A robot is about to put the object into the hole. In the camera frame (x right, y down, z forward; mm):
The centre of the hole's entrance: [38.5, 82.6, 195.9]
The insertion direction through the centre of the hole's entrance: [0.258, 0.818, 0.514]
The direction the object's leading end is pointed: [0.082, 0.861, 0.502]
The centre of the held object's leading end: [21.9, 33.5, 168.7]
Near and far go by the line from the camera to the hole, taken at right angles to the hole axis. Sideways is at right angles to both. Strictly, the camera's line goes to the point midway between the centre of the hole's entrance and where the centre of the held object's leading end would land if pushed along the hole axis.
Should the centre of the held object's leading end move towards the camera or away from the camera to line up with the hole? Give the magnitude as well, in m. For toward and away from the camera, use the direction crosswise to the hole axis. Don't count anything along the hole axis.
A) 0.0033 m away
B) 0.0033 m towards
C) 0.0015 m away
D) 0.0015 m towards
B
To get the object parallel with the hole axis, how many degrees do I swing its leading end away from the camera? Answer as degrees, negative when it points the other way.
1
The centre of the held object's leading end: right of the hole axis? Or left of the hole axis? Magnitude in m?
left, 0.0014 m
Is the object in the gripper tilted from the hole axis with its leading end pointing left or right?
left
